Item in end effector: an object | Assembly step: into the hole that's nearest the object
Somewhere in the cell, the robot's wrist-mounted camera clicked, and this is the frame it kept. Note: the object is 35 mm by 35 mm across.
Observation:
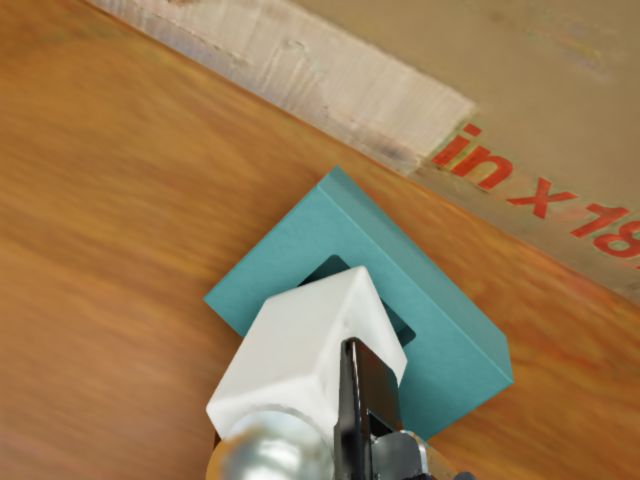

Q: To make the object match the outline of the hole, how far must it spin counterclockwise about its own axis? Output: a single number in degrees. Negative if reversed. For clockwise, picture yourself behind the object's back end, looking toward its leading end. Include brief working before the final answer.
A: Across its leading end, its midline runs from (313, 280) to (358, 376)
Matched to the hole, that would run from (297, 290) to (374, 368)
So it's rolled about 21° clockwise
=> 21

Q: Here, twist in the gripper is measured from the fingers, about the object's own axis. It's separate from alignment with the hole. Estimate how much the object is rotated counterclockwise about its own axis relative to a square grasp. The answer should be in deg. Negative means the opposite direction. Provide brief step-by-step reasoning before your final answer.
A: Across its leading end, its midline runs from (313, 280) to (358, 376)
Square in the fingers, that would run from (307, 283) to (364, 374)
So it's rolled about 7° clockwise
=> -7

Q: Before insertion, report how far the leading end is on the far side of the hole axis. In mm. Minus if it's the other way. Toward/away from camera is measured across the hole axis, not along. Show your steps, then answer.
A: Leading end at (336, 329), hole at (335, 328)
Gap along the axis ≈ 0.6 mm
Pushed straight in, it lands at (336, 328)
Its miss has a component of 0.3 px to the near side
Scale that way ≈ 2.76 px/mm
Offset = 0.3 / 2.76 = 0.1 mm
=> -0.1
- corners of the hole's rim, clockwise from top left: (258, 321), (334, 252), (418, 335), (336, 398)
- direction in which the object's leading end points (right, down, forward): [0.23, -0.31, 0.92]
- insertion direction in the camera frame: [0.22, -0.32, 0.92]
